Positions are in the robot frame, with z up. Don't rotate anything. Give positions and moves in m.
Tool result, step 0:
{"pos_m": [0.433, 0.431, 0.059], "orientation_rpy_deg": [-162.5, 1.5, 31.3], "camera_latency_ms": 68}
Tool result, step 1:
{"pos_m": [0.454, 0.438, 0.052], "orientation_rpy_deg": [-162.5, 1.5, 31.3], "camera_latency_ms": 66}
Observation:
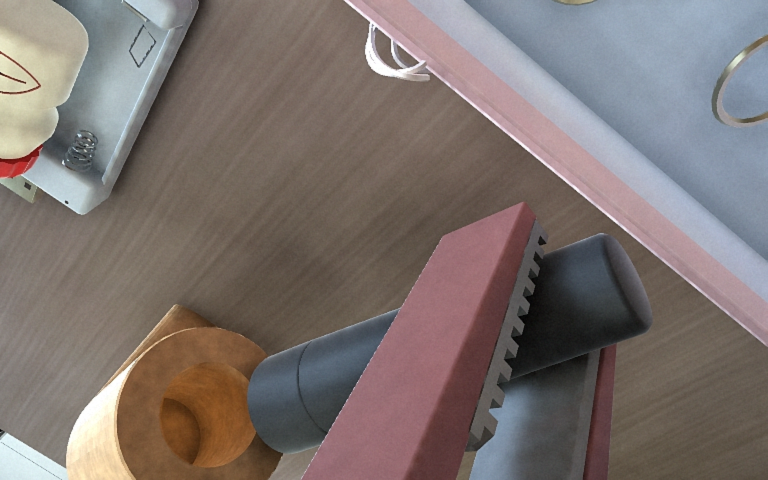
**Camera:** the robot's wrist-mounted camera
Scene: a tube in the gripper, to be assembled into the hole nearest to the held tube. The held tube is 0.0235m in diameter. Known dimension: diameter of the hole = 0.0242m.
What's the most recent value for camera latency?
66 ms
